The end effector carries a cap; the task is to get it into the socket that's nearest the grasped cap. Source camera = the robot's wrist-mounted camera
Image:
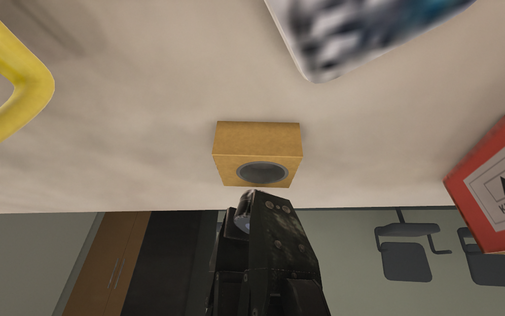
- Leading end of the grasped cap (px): x=261, y=202
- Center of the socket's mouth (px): x=262, y=173
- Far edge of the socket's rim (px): x=262, y=182
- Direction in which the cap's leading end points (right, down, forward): [0.31, -0.68, 0.66]
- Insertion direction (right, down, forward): [0.04, -0.87, 0.50]
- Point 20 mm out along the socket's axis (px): x=261, y=200
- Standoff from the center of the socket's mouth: 17.8 mm
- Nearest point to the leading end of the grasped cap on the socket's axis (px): x=261, y=197
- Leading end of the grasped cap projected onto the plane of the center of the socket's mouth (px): x=262, y=180
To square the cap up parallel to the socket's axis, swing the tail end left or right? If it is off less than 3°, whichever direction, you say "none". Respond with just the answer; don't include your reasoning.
Right
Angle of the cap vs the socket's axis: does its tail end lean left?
Yes
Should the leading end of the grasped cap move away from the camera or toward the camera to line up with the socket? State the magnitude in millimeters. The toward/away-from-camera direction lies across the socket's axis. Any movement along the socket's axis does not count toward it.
Toward, 11.8 mm
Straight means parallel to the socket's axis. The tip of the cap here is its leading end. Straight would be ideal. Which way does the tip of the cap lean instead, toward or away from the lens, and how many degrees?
Away from the lens, 15°
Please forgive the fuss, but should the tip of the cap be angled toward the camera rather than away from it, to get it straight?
Yes
